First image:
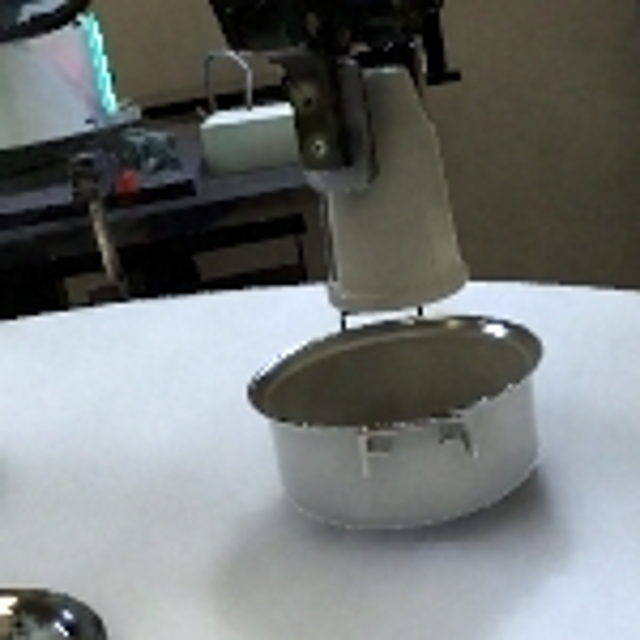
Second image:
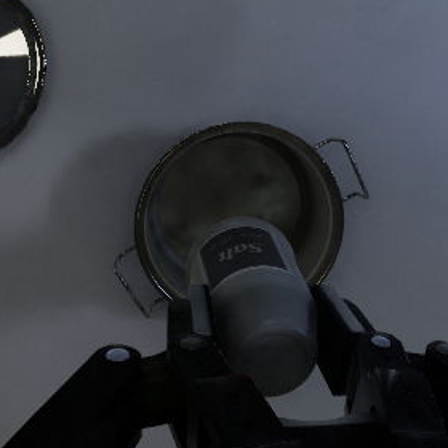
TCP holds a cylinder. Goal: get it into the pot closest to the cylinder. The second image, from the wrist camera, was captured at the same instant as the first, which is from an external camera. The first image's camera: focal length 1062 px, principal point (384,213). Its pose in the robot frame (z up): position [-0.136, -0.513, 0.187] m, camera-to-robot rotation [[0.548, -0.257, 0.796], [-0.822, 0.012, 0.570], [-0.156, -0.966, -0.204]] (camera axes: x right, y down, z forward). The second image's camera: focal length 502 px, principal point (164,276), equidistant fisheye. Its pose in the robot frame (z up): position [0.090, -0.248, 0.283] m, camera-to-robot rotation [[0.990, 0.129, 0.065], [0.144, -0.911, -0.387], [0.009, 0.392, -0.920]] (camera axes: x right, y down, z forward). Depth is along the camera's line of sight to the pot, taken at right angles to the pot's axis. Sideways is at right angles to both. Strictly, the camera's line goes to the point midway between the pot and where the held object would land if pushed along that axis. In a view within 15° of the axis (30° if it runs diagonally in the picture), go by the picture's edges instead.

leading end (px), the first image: (398,291)
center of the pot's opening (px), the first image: (394,364)
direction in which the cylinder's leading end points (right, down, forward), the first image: [0.16, 0.97, 0.21]
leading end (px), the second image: (240,269)
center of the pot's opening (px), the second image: (242,230)
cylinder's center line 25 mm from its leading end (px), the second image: (249,294)
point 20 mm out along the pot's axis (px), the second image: (249,244)
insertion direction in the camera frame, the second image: [-0.01, -0.39, 0.92]
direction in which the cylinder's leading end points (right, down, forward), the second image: [0.00, -0.39, 0.92]
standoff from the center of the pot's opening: 27.3 mm
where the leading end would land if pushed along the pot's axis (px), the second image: (231,246)
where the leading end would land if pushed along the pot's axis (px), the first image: (411,370)

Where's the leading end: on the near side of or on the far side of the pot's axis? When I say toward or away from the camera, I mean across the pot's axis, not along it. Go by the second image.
far side

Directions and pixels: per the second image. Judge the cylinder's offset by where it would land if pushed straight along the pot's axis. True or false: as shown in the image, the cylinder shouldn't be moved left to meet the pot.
True

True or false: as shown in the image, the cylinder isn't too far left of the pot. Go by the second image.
False

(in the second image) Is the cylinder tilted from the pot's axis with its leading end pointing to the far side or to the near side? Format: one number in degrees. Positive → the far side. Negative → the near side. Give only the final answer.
0.0
